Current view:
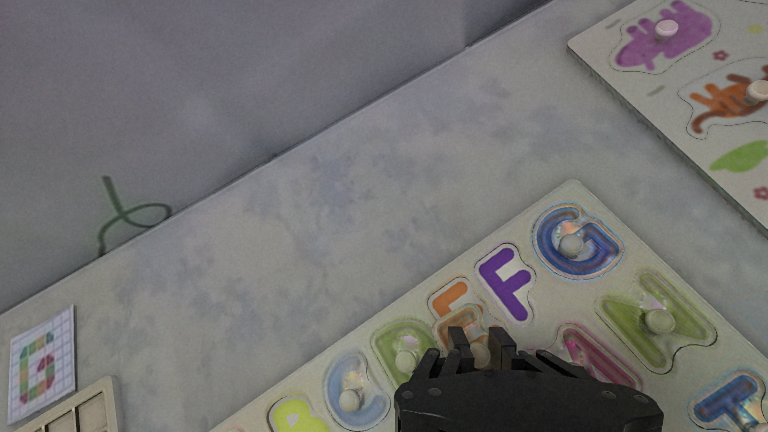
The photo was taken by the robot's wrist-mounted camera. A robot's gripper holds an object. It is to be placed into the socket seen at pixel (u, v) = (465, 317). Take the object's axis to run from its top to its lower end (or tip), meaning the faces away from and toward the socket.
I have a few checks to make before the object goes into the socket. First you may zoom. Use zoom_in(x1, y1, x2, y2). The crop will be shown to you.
zoom_in(330, 212, 550, 432)
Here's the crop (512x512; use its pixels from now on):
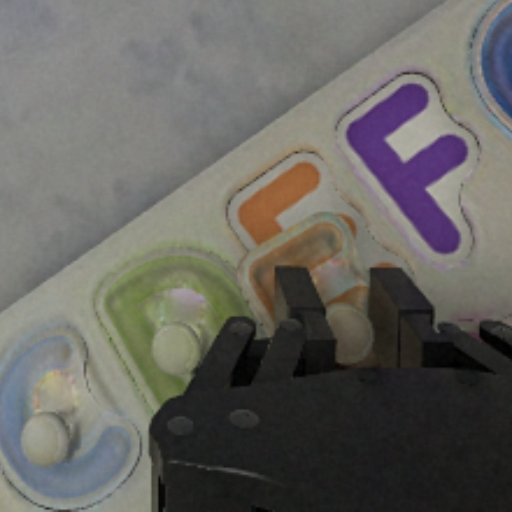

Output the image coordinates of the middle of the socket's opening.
(316, 244)

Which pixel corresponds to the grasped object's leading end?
(334, 320)

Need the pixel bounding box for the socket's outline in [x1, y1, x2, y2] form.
[214, 137, 428, 363]

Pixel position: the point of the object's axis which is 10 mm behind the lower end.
(344, 317)

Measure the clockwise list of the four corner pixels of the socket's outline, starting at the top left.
(214, 207), (306, 137), (428, 286), (327, 363)

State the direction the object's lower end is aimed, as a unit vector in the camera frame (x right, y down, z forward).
[0.01, 0.42, 0.91]

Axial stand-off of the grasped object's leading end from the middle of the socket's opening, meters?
Unclear when looking along the axis: probably 0.0060 to 0.0290 m. A look from the side would help.

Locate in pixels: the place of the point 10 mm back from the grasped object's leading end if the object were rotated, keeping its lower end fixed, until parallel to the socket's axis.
(332, 321)

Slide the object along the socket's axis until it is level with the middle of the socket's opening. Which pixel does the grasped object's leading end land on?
(337, 319)

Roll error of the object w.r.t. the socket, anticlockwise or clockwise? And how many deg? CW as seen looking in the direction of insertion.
4° clockwise

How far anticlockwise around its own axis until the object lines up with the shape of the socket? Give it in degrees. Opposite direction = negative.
4

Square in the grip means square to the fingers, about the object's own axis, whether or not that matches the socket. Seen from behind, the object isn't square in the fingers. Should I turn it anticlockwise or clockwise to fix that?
clockwise

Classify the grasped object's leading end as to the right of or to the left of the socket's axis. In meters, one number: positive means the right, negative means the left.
0.0037

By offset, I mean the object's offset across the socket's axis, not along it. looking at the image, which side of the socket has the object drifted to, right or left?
right

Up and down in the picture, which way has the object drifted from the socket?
Down

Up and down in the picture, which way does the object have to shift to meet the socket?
Up

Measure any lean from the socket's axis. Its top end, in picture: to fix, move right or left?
left

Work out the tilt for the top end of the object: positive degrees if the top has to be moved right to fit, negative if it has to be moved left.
-15°

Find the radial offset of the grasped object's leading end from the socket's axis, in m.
0.0184
